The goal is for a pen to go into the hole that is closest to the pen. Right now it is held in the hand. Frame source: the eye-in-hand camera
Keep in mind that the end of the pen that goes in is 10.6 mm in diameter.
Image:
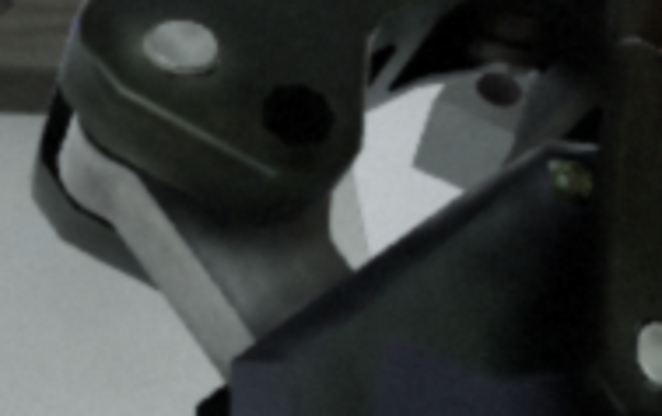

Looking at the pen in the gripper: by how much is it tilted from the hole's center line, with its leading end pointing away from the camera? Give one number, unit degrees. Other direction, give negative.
14
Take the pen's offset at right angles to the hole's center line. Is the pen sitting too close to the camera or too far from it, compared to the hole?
Too far
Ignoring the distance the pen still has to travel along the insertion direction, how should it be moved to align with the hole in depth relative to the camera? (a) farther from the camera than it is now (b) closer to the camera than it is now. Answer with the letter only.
b
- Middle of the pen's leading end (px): [512, 70]
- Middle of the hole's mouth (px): [499, 89]
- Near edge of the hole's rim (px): [493, 104]
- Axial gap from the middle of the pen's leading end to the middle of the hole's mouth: 3.3 mm
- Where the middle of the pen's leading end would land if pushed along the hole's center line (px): [508, 80]
